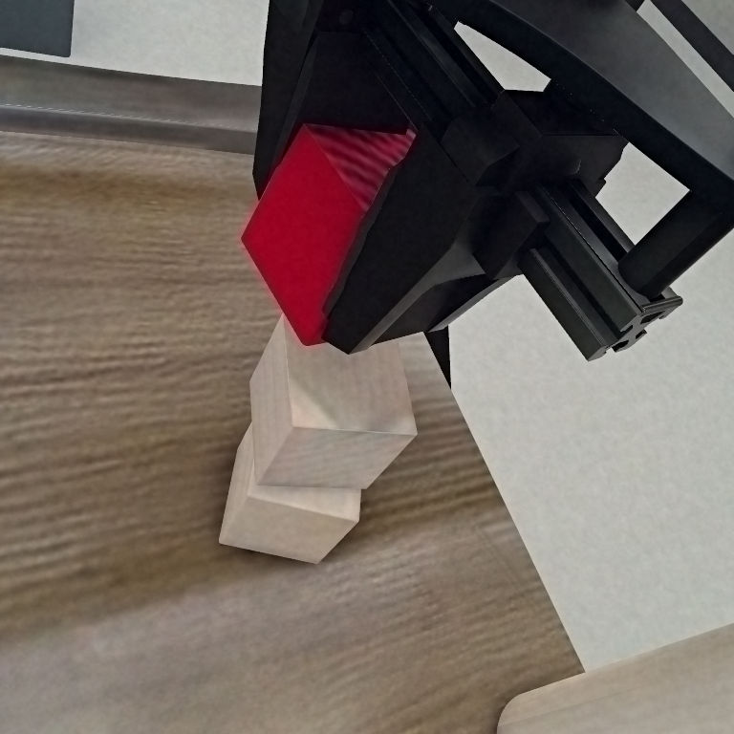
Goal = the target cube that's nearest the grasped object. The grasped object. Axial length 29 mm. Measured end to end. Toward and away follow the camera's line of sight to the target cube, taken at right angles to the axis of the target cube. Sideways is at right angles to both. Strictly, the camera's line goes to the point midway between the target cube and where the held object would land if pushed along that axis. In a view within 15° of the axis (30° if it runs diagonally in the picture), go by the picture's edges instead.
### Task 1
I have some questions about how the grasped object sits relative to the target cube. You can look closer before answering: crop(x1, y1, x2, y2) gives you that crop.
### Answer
crop(140, 160, 510, 530)
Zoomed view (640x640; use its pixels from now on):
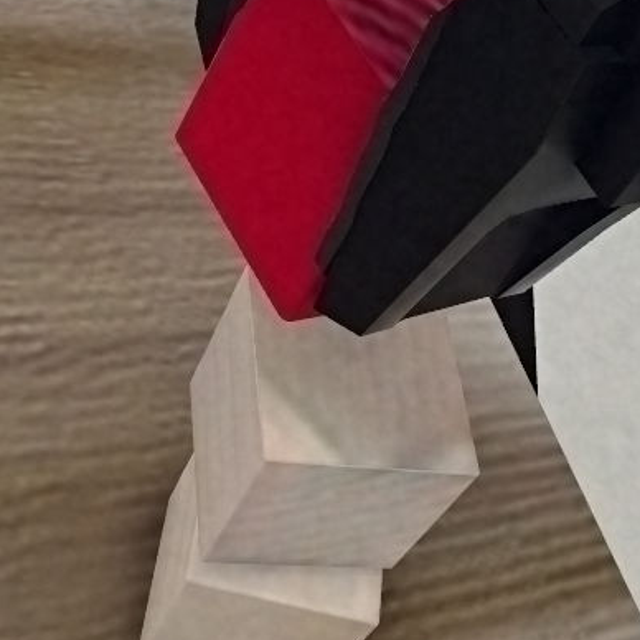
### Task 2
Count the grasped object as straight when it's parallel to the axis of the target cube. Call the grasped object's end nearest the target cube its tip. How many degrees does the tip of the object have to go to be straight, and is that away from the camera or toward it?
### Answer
5°, away from the camera
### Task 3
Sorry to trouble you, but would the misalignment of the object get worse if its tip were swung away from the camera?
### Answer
No
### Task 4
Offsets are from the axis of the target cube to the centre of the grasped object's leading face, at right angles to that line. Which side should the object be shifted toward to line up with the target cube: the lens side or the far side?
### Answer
the lens side
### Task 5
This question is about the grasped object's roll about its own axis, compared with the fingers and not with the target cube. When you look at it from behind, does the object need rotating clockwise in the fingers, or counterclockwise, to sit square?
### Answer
clockwise
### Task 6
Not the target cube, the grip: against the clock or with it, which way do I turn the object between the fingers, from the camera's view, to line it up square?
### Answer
with
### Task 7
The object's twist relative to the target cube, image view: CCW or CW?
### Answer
CCW
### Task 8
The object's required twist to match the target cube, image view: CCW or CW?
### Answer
CW
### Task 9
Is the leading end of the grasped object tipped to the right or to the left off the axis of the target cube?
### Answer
left
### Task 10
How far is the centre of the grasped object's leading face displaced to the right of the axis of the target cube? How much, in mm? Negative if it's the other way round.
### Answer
-14.2
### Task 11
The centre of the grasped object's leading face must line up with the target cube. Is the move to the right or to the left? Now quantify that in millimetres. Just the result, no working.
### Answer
right, 14.2 mm
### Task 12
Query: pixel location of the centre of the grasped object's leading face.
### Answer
(322, 214)
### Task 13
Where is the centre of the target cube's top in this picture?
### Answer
(362, 366)
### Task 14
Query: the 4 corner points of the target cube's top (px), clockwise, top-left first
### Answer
(245, 260), (443, 289), (483, 475), (264, 458)
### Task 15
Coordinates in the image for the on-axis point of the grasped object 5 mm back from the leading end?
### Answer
(340, 186)
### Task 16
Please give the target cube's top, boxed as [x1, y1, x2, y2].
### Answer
[245, 260, 483, 475]
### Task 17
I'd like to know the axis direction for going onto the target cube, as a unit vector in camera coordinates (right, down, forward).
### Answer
[-0.39, 0.55, 0.73]
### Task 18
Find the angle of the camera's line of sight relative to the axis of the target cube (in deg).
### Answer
42°
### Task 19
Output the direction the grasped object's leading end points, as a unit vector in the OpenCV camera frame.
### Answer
[-0.48, 0.58, 0.66]
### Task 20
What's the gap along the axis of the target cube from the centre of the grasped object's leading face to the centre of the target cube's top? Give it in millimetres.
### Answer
15.6 mm
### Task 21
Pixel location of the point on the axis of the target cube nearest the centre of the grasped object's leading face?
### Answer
(411, 294)
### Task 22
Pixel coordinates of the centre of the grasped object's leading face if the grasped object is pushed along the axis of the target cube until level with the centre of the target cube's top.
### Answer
(280, 291)
